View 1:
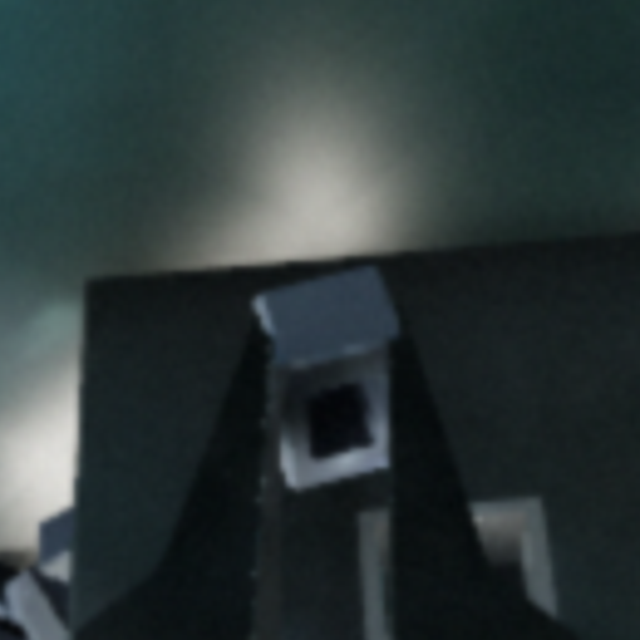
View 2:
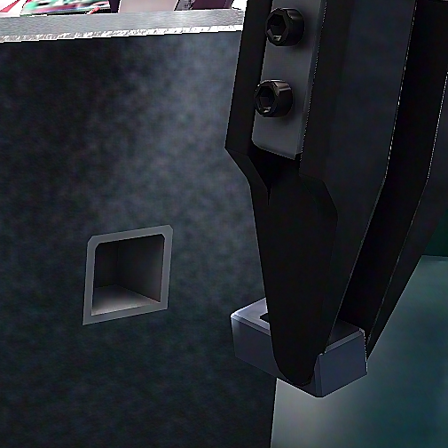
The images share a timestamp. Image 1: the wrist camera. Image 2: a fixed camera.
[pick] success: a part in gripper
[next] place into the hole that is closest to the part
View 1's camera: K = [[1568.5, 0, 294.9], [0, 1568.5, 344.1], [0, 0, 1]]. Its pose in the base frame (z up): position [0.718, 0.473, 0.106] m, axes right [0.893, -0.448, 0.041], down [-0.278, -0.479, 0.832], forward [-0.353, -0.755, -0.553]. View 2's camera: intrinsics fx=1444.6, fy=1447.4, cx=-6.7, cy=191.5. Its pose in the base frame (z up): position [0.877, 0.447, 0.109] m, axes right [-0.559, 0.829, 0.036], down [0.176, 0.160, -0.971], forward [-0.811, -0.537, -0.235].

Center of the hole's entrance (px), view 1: (455,572)
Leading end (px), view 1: (334,443)
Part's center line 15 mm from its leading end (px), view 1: (331,348)
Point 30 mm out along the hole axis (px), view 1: (451,417)
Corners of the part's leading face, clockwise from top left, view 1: (267,424), (377,395), (403,463), (290,494)
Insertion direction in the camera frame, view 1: [0.10, 0.55, 0.83]
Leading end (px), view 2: (255,322)
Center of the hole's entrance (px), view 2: (128,273)
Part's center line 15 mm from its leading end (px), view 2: (321,353)
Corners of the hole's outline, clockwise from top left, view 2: (95,243), (165,233), (160,302), (91,315)
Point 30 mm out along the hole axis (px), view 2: (257,325)
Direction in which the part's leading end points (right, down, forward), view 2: [-0.52, -0.24, 0.82]
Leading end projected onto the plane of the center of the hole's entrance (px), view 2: (172,289)
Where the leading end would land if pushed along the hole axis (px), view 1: (349,541)

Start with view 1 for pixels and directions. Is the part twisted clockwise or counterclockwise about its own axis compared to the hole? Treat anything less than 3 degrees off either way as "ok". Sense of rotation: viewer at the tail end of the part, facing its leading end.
Counterclockwise

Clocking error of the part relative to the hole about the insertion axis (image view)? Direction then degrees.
CCW 14.2 deg

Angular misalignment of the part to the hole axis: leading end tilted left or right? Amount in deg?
Left, 3.3 degrees

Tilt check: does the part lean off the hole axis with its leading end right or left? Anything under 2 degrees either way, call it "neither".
Left

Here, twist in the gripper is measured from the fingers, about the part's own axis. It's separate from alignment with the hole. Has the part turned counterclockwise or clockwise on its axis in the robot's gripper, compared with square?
Counterclockwise

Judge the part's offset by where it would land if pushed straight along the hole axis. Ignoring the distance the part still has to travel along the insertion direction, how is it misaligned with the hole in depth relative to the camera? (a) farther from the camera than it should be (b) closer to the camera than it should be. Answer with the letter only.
a

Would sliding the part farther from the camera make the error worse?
Yes
